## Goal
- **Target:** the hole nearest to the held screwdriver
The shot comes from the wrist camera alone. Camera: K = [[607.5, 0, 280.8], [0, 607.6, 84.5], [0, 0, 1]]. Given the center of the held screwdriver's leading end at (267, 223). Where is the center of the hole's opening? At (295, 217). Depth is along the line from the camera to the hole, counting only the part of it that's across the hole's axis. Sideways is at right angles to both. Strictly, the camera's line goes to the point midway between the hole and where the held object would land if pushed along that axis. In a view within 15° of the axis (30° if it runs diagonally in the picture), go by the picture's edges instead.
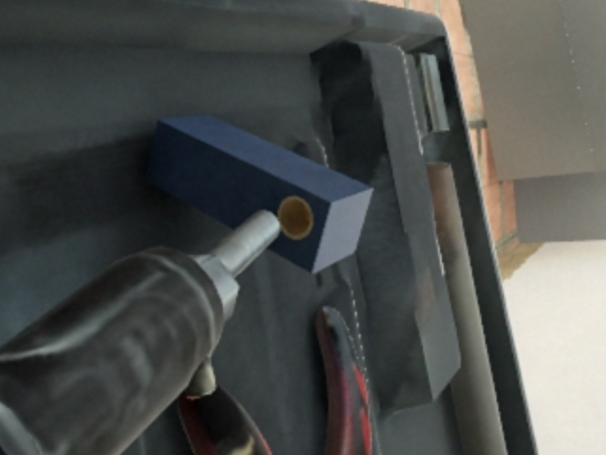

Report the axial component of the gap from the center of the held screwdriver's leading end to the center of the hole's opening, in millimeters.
14.9 mm
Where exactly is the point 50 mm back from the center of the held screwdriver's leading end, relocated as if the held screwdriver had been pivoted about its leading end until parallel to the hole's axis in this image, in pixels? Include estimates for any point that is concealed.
(98, 281)
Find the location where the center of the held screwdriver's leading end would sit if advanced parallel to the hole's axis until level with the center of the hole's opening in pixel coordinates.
(300, 212)
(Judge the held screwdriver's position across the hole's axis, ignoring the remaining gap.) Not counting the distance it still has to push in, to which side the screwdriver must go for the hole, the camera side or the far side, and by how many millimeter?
To the far side, 2.1 mm.
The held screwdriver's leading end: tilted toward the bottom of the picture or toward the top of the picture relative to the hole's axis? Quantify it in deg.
Up, 13 degrees
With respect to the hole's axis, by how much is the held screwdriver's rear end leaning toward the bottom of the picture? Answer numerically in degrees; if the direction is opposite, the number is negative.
+13
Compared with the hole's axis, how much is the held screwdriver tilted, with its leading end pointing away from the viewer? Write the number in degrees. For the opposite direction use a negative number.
0
